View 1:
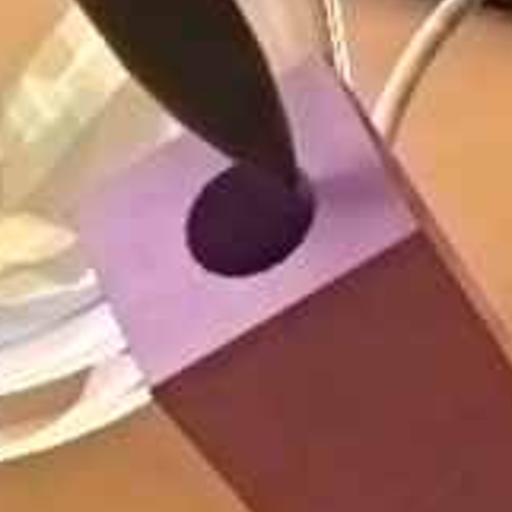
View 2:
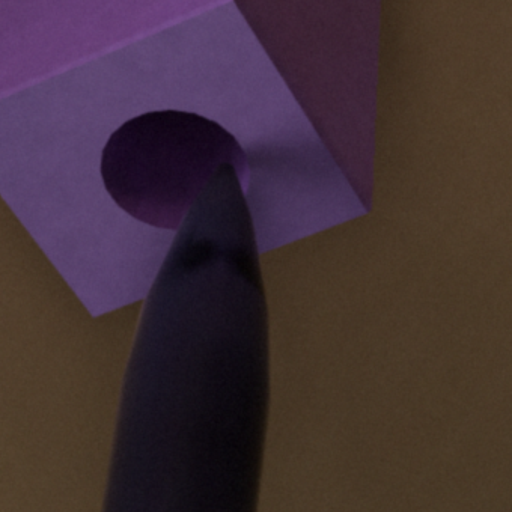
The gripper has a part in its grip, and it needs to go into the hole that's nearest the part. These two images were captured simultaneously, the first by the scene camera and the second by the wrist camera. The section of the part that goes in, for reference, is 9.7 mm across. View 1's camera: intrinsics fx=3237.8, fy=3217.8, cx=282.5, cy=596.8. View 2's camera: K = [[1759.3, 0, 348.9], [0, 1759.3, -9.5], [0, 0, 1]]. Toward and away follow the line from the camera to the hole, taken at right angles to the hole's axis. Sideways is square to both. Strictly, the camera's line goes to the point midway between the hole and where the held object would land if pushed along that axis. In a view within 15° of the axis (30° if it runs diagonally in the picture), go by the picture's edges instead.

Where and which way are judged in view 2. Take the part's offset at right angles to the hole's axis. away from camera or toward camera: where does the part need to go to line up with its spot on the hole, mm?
away from camera, 2.3 mm
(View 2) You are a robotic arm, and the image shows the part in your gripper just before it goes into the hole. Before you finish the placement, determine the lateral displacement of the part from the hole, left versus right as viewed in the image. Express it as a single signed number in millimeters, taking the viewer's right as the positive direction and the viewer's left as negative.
+3.7 mm
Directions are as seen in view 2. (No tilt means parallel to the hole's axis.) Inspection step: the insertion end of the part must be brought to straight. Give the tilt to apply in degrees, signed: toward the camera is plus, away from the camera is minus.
-2°
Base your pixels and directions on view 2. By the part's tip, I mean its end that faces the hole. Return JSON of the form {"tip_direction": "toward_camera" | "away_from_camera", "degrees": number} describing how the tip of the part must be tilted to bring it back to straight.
{"tip_direction": "away_from_camera", "degrees": 2}
